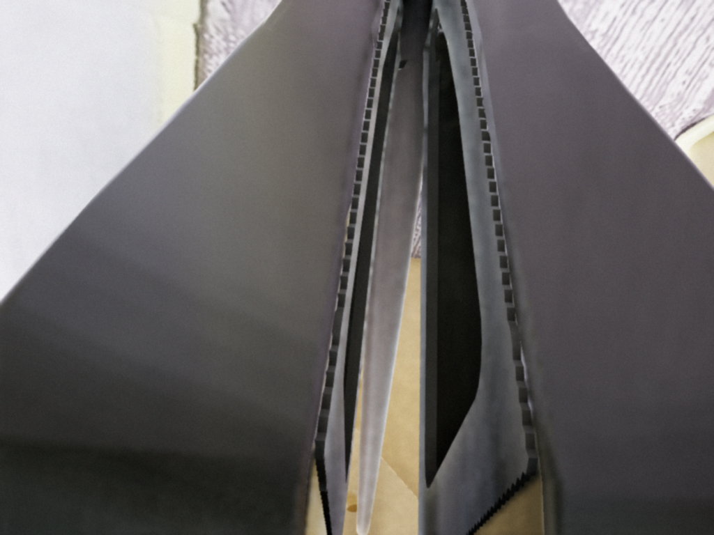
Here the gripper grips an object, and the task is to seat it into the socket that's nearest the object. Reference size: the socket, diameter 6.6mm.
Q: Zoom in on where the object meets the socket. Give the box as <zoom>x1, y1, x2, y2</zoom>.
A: <zoom>320, 435, 420, 535</zoom>
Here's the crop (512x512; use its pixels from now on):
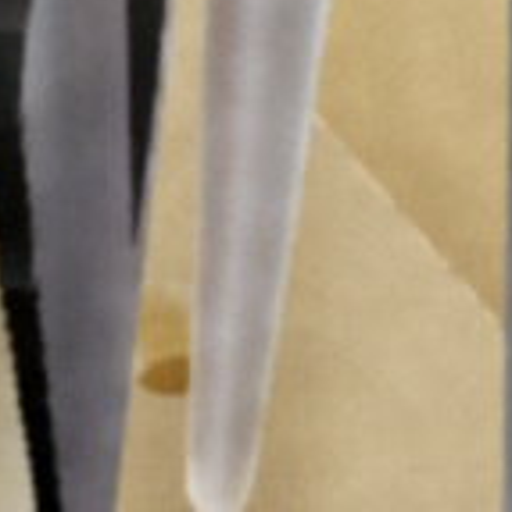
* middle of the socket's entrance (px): (173, 338)
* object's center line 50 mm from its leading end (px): (252, 145)
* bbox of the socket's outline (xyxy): [118, 282, 229, 395]
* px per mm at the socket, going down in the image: 17.2
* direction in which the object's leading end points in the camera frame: [-0.03, 0.58, 0.81]

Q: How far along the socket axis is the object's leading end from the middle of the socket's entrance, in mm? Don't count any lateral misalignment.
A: Hard to tell when looking along the axis: about 3 to 31 mm. A side view would help.
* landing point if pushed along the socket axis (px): (218, 500)

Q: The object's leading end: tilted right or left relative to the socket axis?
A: left

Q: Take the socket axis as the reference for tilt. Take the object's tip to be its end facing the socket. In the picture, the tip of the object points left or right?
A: left

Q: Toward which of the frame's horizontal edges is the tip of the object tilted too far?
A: Toward the bottom edge

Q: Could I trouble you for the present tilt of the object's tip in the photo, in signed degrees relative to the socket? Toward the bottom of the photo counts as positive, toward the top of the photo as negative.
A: +13.9°

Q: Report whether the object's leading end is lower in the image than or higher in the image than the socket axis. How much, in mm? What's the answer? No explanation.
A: lower, 9.3 mm

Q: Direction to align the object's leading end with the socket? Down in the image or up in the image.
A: up
